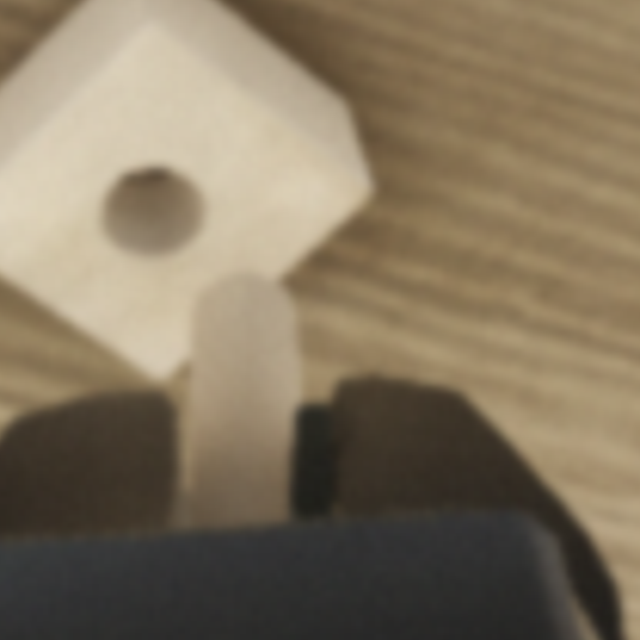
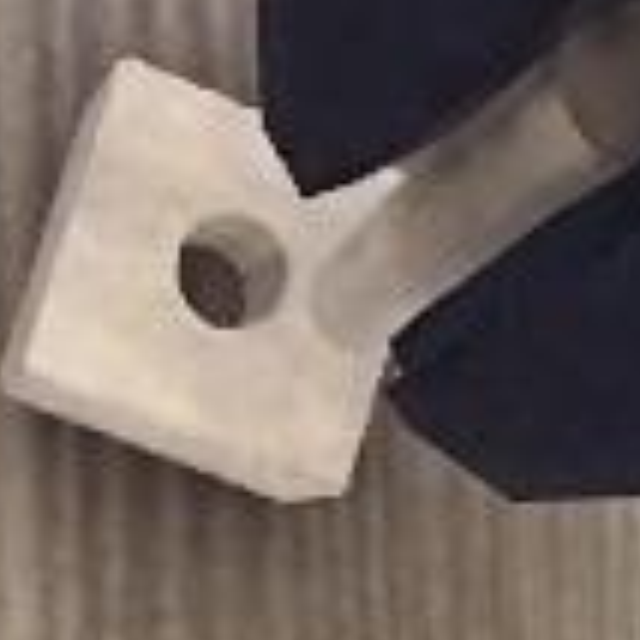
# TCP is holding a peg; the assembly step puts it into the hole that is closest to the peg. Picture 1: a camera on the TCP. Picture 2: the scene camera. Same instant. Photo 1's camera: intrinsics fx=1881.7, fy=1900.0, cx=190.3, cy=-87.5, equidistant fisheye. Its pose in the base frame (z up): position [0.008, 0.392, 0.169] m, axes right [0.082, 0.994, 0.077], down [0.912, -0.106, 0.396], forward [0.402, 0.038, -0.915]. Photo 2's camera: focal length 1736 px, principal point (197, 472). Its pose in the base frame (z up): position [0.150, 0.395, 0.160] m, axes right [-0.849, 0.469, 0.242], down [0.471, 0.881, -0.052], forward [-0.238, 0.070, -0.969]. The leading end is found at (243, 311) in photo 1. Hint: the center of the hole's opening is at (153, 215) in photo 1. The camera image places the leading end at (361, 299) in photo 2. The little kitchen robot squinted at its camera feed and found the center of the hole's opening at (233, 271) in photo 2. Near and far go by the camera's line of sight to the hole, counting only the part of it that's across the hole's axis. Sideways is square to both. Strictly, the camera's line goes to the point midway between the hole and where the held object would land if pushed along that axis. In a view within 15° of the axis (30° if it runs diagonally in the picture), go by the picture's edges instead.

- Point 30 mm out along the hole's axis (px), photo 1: (175, 413)
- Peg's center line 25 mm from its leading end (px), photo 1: (247, 505)
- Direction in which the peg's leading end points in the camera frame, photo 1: [0.01, -0.40, 0.92]
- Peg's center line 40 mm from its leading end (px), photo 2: (587, 124)
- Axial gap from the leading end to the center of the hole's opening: 0.0192 m
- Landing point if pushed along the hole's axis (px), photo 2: (286, 332)
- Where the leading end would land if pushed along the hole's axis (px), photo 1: (222, 192)
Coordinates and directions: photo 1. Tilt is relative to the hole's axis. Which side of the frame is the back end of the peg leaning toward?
Left
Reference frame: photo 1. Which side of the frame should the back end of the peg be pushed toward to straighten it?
Right
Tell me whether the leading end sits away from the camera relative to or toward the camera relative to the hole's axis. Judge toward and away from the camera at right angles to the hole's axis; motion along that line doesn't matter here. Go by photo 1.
Toward
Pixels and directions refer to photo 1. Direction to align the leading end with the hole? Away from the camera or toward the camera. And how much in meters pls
Away, 0.0014 m
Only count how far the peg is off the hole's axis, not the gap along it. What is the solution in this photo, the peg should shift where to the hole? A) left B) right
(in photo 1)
A
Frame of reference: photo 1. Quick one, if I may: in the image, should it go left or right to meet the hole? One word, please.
left
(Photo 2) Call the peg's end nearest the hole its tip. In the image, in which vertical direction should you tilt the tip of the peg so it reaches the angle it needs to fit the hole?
Up
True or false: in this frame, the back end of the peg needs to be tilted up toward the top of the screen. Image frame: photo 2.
False
